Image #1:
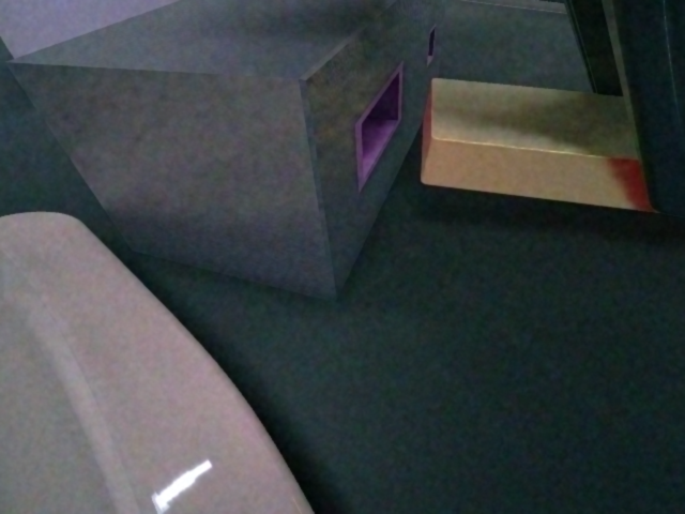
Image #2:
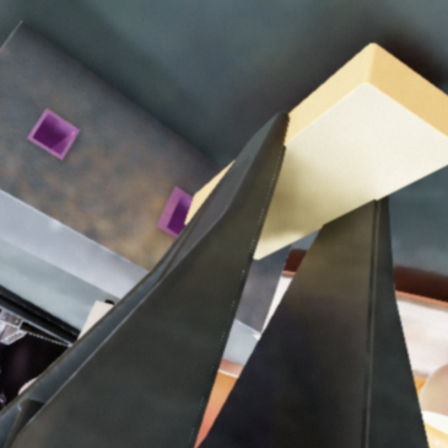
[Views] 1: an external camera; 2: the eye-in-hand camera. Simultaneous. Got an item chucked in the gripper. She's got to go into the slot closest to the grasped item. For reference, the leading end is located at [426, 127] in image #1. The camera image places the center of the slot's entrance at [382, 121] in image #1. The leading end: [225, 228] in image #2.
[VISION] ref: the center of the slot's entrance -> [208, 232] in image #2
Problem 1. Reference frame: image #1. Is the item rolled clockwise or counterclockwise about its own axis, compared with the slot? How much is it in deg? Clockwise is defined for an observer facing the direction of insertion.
counterclockwise, 2°
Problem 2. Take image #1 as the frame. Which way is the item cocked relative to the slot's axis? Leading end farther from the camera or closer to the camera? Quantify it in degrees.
closer, 13°
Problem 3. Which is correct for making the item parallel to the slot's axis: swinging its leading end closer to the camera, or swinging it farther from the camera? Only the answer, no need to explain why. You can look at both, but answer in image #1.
farther
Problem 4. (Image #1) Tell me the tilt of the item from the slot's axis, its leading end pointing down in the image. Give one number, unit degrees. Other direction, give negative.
-1
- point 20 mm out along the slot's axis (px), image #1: [485, 131]
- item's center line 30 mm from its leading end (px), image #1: [585, 144]
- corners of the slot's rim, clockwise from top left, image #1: [399, 70], [397, 120], [363, 179], [361, 124]
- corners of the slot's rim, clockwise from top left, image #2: [181, 194], [246, 237], [234, 268], [166, 227]
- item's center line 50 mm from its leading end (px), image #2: [333, 157]
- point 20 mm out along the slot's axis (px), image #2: [248, 225]
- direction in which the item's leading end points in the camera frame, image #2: [-0.51, 0.34, 0.79]
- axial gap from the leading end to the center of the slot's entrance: 9 mm
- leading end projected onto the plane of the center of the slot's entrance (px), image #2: [208, 231]
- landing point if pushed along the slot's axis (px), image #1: [382, 123]
